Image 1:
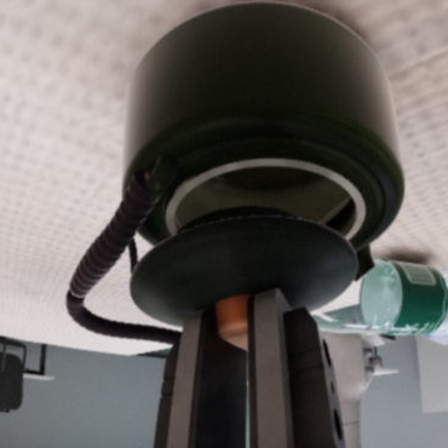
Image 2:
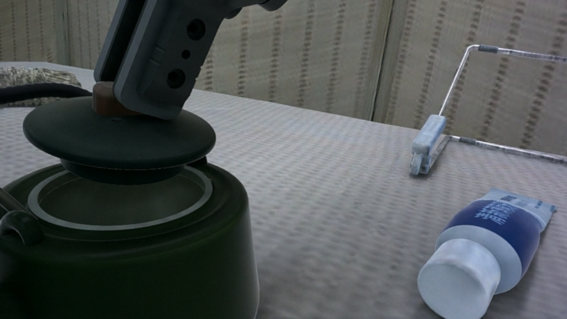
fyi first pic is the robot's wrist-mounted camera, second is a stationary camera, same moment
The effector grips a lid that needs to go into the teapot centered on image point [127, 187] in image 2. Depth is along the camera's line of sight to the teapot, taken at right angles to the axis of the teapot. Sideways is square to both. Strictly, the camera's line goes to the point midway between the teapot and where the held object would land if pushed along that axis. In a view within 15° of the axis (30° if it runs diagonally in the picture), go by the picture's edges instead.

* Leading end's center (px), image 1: (240, 251)
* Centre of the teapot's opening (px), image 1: (266, 226)
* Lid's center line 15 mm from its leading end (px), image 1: (246, 300)
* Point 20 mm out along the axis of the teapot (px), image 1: (269, 289)
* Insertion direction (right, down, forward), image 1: [-0.03, -0.96, 0.29]
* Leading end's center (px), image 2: (126, 157)
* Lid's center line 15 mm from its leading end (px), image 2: (128, 118)
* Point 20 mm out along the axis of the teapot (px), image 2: (124, 132)
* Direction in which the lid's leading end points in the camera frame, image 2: [-0.21, 0.90, 0.38]
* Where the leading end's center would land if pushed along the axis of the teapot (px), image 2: (127, 179)
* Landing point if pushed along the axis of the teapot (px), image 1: (240, 226)
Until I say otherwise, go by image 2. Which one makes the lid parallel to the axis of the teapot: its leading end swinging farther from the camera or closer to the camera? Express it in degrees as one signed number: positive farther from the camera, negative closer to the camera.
-6
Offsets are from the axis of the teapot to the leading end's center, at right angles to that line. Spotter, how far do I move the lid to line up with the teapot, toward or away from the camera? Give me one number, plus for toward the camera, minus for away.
+7.7 mm
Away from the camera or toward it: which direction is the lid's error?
Away from the camera.
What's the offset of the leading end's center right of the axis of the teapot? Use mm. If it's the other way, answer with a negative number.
+0.2
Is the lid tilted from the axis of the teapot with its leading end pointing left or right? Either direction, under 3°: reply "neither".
Left
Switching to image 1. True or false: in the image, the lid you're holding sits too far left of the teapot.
True
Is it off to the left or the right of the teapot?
left
